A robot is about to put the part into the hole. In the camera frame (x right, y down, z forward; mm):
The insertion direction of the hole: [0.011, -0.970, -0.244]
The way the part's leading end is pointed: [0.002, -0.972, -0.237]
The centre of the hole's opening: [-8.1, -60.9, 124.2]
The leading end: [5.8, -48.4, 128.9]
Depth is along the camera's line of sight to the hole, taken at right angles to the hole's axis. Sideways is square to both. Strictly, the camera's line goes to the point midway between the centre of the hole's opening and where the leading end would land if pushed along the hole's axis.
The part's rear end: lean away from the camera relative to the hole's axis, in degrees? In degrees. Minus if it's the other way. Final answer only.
-0.5

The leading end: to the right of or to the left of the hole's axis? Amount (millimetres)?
Right, 14 mm

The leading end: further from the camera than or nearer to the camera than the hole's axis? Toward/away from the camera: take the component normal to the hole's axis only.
Further
